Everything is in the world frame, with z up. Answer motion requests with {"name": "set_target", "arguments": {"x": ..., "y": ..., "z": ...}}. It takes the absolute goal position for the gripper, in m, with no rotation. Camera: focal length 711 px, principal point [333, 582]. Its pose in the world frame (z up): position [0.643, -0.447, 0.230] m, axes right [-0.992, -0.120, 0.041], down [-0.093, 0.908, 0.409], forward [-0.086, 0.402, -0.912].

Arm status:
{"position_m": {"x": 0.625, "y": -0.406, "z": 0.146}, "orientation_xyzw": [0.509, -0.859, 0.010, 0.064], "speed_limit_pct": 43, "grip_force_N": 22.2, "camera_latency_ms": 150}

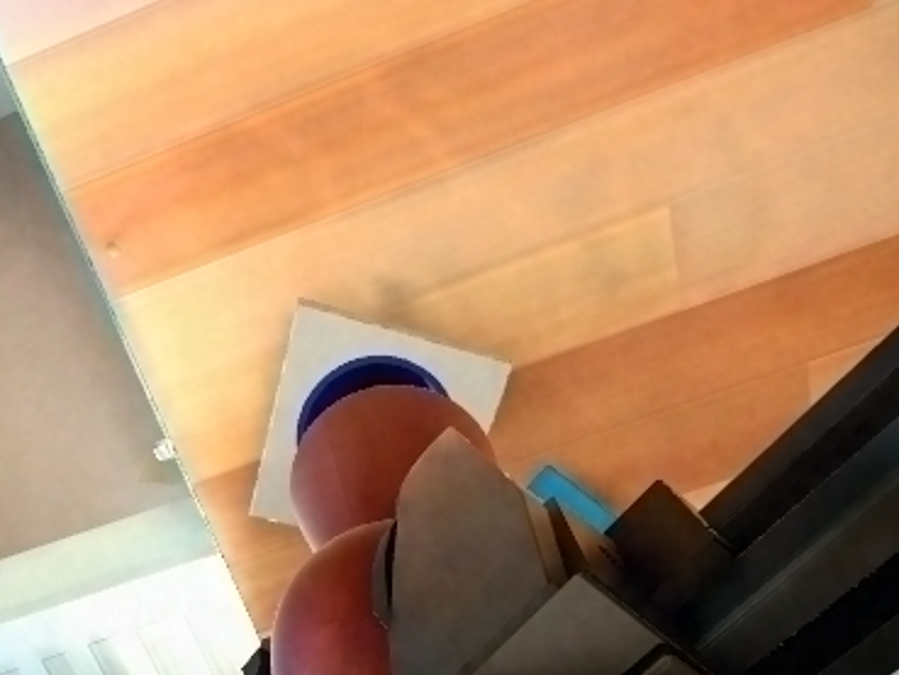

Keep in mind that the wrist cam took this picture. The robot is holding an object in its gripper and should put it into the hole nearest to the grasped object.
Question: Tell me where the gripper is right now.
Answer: {"x": 0.625, "y": -0.406, "z": 0.146}
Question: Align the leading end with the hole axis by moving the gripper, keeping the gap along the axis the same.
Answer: {"name": "set_target", "arguments": {"x": 0.620, "y": -0.400, "z": 0.146}}
